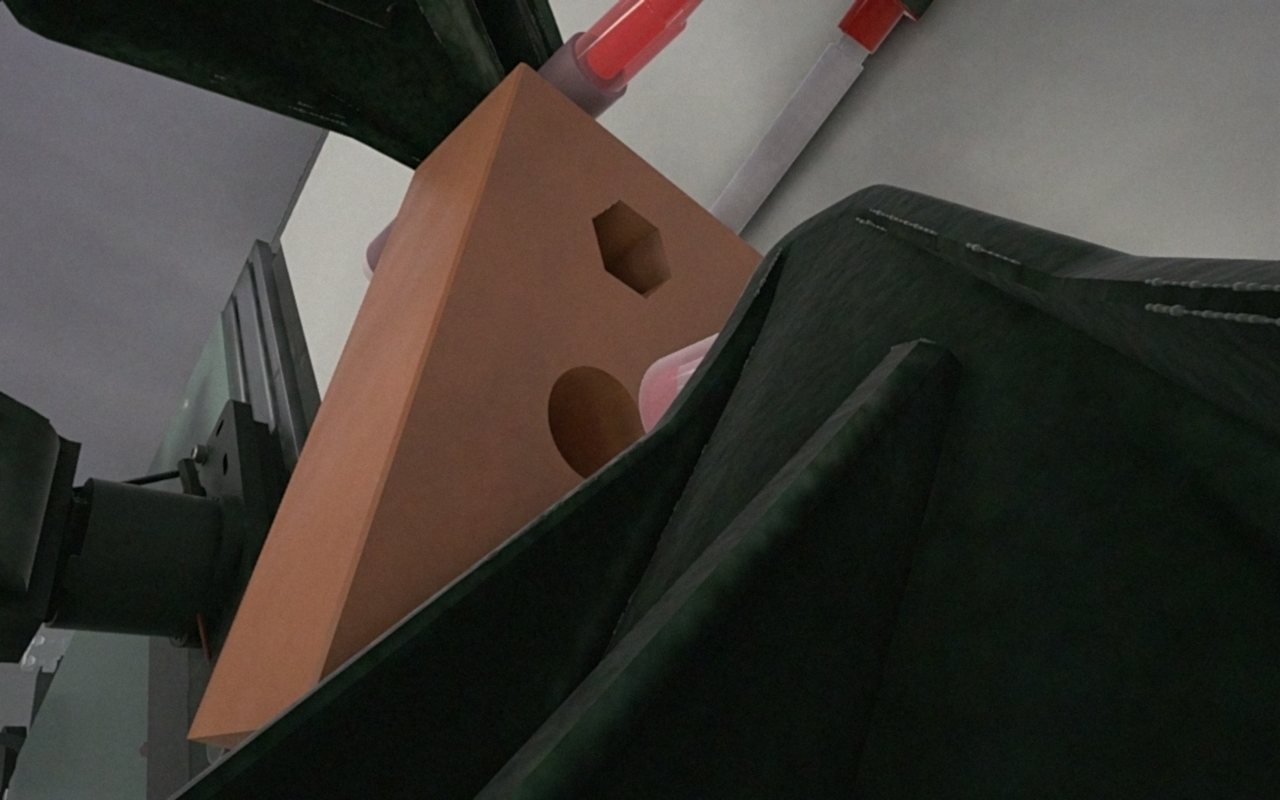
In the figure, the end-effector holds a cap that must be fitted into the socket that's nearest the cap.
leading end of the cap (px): [684, 414]
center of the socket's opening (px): [598, 424]
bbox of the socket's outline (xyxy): [547, 366, 644, 485]
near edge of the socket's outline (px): [554, 443]
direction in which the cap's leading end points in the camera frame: [-0.64, 0.27, 0.72]
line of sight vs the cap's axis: 46°
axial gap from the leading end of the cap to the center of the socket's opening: 11.1 mm
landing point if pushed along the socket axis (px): [621, 441]
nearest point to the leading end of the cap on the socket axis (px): [660, 396]
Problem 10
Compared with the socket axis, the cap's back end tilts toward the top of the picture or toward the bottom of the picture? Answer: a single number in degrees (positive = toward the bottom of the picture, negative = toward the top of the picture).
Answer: 1
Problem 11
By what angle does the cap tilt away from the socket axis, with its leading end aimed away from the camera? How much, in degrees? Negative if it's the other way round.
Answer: 3
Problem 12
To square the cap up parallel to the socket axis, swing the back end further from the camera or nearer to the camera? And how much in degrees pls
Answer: further, 3°
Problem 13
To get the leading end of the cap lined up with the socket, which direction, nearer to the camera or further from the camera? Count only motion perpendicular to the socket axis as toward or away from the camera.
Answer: nearer
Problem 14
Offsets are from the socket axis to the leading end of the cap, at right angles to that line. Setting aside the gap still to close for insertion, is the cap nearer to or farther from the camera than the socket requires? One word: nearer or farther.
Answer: farther
